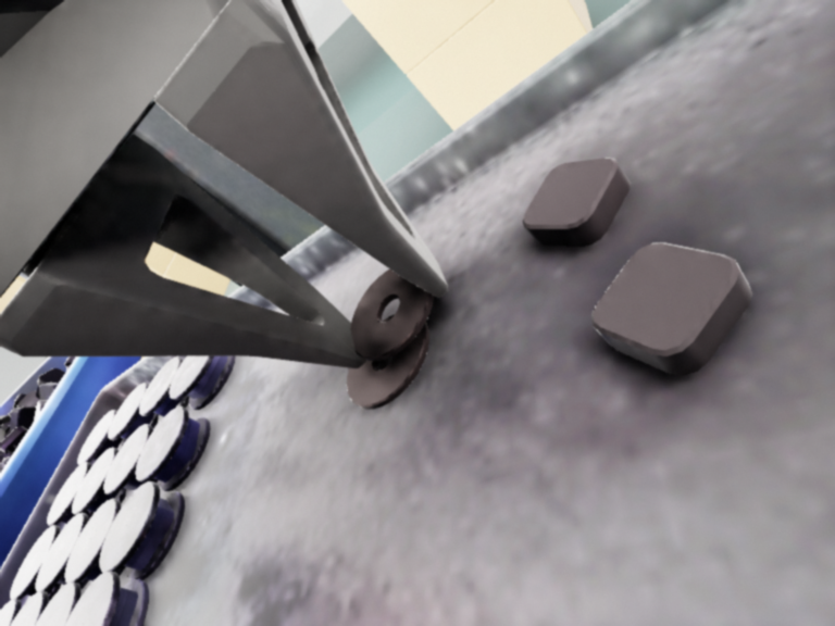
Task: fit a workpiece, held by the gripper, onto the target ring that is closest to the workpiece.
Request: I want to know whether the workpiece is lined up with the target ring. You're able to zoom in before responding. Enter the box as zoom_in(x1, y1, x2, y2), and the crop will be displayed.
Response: zoom_in(220, 150, 540, 470)
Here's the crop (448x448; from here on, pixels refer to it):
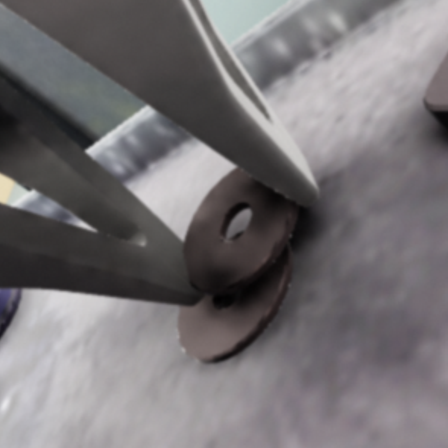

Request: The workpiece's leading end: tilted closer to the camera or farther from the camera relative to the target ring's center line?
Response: Farther

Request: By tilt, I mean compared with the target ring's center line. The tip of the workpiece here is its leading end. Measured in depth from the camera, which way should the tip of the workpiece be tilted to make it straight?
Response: Toward the camera

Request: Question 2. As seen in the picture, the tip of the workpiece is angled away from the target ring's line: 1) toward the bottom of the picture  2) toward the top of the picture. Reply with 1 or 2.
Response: 2

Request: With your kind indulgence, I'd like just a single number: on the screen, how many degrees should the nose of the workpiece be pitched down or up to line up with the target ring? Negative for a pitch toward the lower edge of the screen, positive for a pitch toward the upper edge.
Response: -3°
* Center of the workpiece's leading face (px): (242, 227)
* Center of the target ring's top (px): (228, 289)
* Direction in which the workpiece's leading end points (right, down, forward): [0.64, 0.47, 0.60]
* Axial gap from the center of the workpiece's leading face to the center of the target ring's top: 4.3 mm
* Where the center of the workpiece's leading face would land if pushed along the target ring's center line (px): (257, 239)
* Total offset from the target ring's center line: 11.5 mm
